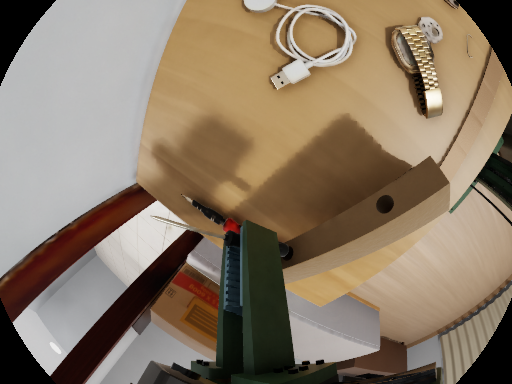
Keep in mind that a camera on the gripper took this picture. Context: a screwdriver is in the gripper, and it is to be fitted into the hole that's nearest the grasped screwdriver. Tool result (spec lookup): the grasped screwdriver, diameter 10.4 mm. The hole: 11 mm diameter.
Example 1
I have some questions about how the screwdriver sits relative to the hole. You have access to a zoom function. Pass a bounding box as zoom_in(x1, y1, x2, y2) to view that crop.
zoom_in(250, 190, 350, 290)
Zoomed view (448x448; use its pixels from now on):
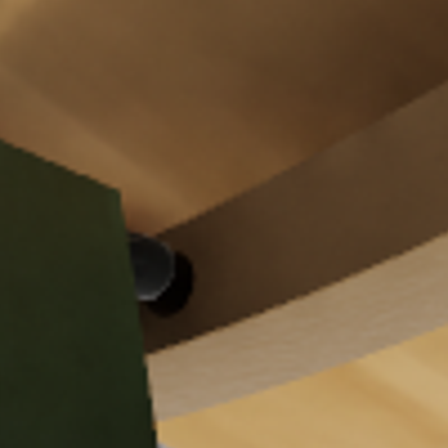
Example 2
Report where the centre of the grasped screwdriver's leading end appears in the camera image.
(156, 269)
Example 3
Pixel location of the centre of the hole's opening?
(168, 284)
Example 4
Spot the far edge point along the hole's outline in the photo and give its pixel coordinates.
(146, 277)
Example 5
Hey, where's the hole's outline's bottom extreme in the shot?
(157, 316)
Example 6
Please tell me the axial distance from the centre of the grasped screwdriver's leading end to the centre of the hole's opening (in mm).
3.3 mm
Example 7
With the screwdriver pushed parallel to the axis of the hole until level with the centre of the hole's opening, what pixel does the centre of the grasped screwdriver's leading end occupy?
(170, 273)
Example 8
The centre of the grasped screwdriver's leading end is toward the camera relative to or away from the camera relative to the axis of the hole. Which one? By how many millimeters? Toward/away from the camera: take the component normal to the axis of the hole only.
away, 0.4 mm
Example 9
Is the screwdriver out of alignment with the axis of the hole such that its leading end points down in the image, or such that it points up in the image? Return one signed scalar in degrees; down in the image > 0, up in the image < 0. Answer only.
-5.2
